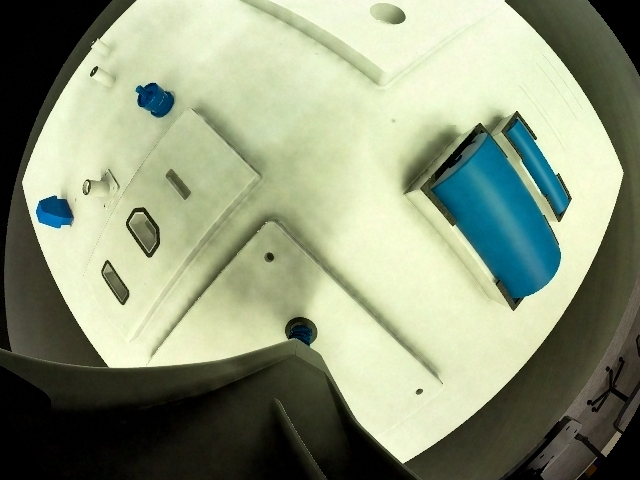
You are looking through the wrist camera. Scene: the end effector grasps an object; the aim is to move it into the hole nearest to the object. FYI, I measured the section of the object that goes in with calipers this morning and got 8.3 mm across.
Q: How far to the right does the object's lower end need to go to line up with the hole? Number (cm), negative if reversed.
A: -0.01
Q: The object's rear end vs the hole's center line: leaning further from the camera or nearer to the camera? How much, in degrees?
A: 3° further
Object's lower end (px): (301, 333)
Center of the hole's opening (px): (301, 332)
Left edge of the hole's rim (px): (290, 329)
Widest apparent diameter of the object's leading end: 21 px
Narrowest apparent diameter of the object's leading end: 18 px
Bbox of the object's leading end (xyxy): [290, 324, 311, 342]
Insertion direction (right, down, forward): [0.04, -0.07, 1.00]
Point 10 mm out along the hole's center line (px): (298, 343)
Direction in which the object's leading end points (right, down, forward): [0.04, -0.13, 0.99]
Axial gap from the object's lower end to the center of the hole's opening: 0.13 cm
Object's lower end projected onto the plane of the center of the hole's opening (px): (301, 332)
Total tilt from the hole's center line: 4°
